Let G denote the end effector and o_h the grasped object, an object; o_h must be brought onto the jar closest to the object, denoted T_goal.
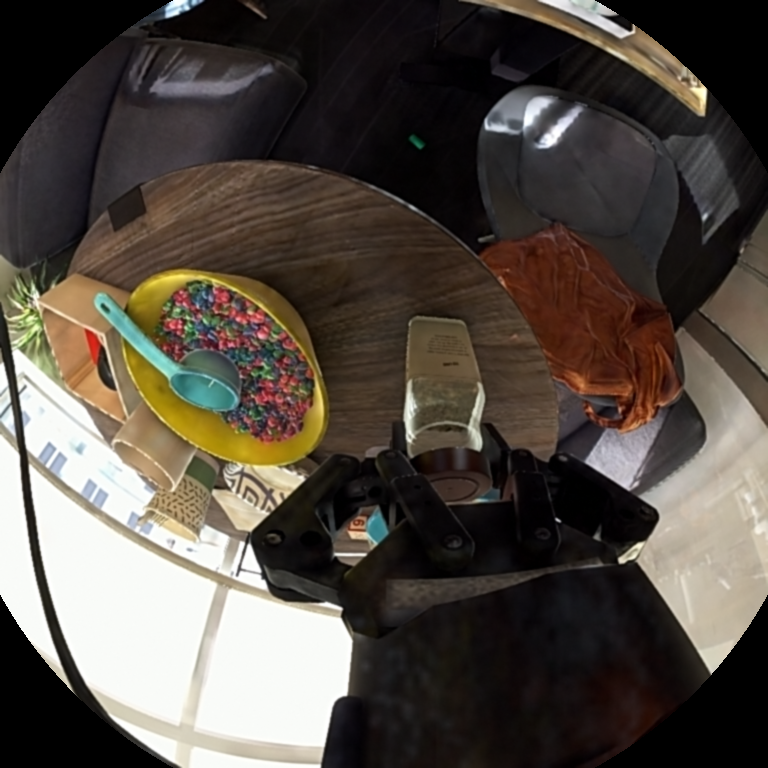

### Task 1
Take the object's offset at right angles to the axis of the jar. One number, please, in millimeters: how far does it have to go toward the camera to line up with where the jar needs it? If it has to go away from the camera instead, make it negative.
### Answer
+10.1 mm
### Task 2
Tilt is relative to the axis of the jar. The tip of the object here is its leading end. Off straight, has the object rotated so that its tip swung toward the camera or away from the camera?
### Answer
Toward the camera
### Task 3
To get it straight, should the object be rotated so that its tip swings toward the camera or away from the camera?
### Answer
Away from the camera
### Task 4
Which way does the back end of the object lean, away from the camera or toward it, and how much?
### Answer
Away from the camera, 6 degrees.
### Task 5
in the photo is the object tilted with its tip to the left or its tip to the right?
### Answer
left
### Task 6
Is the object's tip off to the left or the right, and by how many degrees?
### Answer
The left, 2°
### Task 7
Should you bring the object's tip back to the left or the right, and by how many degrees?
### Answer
The right, 2°
